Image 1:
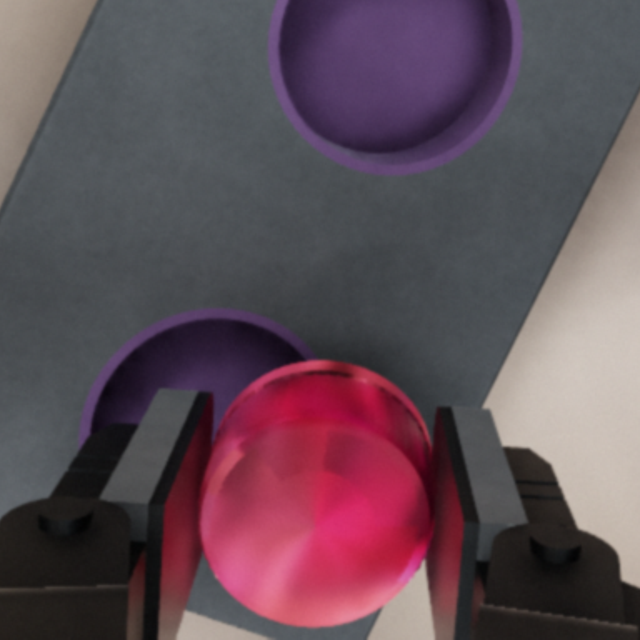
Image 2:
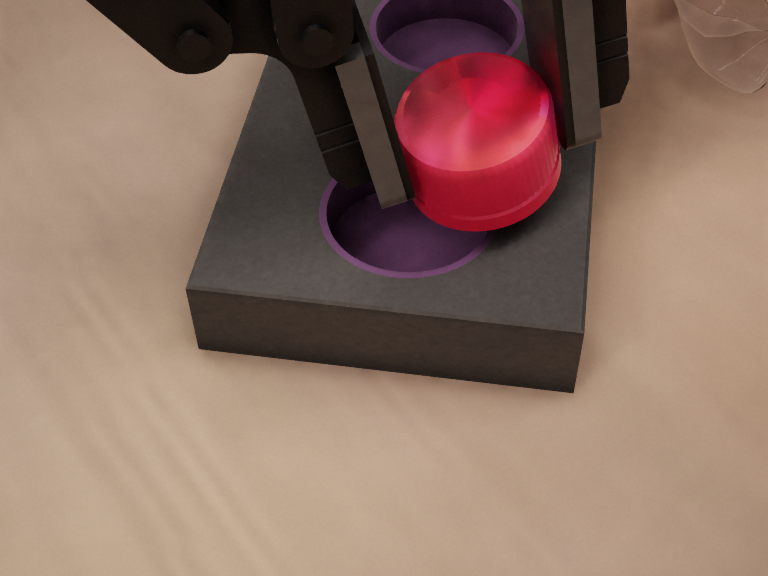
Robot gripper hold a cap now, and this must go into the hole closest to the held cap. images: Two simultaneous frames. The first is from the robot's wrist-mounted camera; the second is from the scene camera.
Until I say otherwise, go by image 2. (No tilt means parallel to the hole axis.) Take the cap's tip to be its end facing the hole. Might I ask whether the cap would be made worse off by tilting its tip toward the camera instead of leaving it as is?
No
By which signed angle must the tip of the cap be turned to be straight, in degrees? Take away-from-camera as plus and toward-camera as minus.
-8°
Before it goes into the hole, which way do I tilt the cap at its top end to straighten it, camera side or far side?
Far side
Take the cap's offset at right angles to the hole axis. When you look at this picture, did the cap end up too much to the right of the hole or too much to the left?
right
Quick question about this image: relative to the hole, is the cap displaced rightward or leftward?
It's displaced rightward.
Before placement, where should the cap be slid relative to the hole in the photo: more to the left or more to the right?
It should be slid more to the left.
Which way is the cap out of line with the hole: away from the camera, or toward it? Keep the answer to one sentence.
It is out of line away from the camera.
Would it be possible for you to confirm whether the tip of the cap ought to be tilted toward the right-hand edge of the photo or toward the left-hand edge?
It ought to be tilted toward the left-hand edge.
